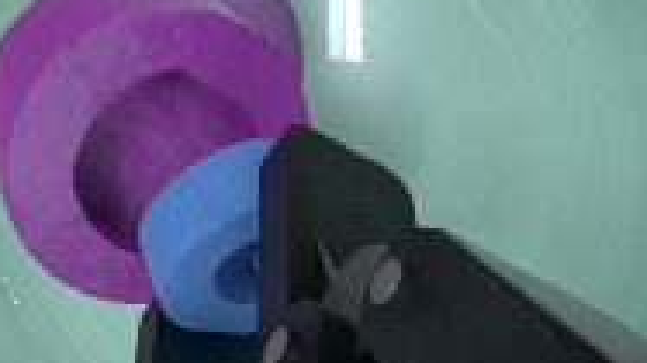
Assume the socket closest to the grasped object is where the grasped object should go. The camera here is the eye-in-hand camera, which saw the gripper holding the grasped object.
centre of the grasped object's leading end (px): [235, 213]
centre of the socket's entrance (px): [166, 167]
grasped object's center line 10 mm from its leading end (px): [255, 262]
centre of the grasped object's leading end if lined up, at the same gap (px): [203, 217]
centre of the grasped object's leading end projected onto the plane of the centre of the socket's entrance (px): [195, 164]
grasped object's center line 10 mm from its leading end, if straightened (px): [258, 242]
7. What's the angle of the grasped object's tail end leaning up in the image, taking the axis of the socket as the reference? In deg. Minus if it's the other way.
-23.0
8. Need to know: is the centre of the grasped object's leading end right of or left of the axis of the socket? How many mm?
5.2 mm right
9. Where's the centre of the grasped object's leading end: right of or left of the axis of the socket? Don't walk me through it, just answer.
right
